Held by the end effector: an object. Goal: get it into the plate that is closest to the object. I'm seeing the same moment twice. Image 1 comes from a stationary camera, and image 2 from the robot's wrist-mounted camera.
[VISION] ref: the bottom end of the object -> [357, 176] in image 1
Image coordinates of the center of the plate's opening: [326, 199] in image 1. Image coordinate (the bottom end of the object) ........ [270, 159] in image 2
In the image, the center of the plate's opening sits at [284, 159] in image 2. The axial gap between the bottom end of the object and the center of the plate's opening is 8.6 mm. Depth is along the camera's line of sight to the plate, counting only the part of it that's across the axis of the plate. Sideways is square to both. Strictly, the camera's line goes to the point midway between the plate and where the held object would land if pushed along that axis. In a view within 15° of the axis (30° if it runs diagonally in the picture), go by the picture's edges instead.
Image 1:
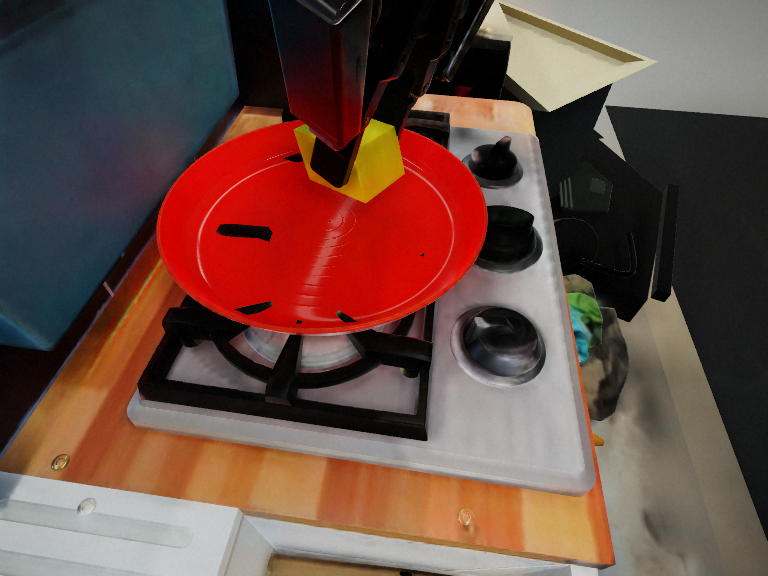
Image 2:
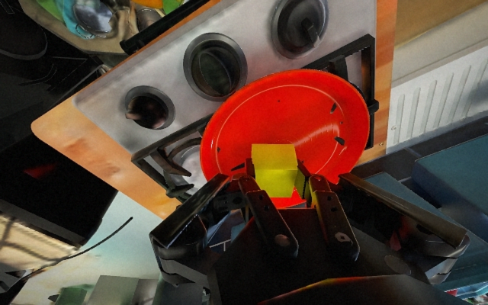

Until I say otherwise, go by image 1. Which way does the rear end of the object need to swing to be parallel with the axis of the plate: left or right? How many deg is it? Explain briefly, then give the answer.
Leading end at [357, 176]
10 mm back along its center line: [358, 160]
If it were straight, that would be at [357, 161]
The difference has a component of 0.9 px right
At about 1.8 px/mm, that's 0.9 / 1.8 = 0.5 mm
Its rear end leans asin(0.5 / 10) = 3° that way, so its leading end points left
=> Left, 3°

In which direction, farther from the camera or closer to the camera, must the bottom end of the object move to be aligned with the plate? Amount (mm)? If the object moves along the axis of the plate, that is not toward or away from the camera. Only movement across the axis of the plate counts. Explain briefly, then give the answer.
Image 1: leading end at [357, 176], plate at [326, 199]
Image 2: leading end at [270, 159], plate at [284, 159]
Let g be the gap along the axis, d the offset away from image 1's camera, and s the offset to the right in image 1
s ≈ 18.7 mm
In image 1 it looks 11.6 mm out along the axis: 0.79 g + 0.62 d - 0.03 s = 11.6
In image 2 it looks -12.6 mm across the axis (right is positive): -0.98 d - 0.22 s = -12.6
Solving: g = 8.6 mm, d = 8.7 mm
=> Closer, 8.7 mm

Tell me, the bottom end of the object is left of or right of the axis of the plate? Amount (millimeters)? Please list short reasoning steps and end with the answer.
Leading end at [357, 176], plate at [326, 199]
Gap along the axis ≈ 8.6 mm
Pushed straight in, it lands at [358, 188]
Its miss has a component of 32.4 px right
Scale that way ≈ 1.73 px/mm
Offset = 32.4 / 1.73 = 18.7 mm
=> Right, 18.7 mm

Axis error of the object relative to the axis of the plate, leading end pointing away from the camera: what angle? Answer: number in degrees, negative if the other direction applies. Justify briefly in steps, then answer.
If it were straight, the object would be seen about 55° from end-on
It's seen about 60° from end-on
Its rear end leans 60 - 55 = 5° farther from the camera, so its leading end points closer to the camera
=> -5
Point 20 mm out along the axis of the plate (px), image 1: [323, 169]
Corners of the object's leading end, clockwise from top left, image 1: [308, 179], [351, 153], [405, 173], [365, 204]
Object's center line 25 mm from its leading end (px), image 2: [274, 177]
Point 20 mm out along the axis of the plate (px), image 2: [290, 172]
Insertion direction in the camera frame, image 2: [-0.10, -0.60, 0.79]
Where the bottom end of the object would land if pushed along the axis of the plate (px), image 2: [268, 154]

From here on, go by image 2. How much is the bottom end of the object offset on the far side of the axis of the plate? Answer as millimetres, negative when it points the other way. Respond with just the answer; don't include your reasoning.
-15.7

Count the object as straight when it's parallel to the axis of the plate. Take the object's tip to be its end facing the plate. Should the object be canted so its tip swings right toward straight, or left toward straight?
Left

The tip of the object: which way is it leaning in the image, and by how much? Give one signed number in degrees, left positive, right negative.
-6°
